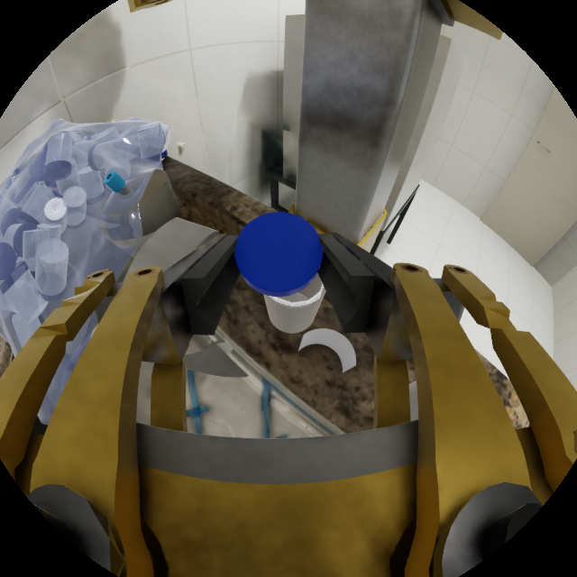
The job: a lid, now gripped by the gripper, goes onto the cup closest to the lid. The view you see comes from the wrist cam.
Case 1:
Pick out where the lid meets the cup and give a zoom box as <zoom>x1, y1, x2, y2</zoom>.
<zoom>200, 190, 350, 340</zoom>
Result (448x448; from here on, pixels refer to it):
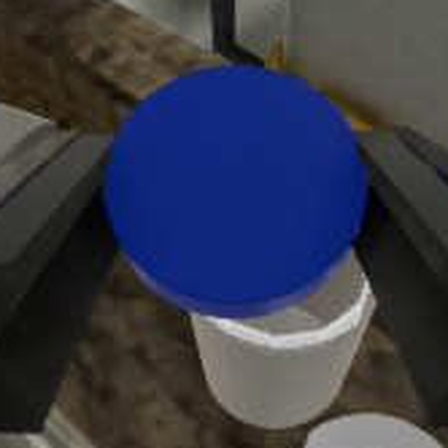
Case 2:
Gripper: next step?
Tilt the lid's upper end 15° away from the camera, pivoting on its lower end. Shift the lid 10 mm right. Then guide it straight on.
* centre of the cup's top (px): (283, 257)
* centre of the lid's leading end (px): (235, 197)
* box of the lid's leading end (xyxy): [113, 91, 359, 319]
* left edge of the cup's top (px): (189, 255)
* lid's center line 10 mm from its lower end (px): (235, 174)
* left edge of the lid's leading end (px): (113, 194)
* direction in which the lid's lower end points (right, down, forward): [-0.03, 0.26, 0.97]
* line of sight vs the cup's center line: 33°
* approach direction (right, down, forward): [-0.02, 0.50, 0.87]
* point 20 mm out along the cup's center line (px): (288, 199)
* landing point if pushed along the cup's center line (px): (237, 262)
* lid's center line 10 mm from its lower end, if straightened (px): (235, 161)
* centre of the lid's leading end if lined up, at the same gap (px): (288, 193)
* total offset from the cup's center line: 10 mm
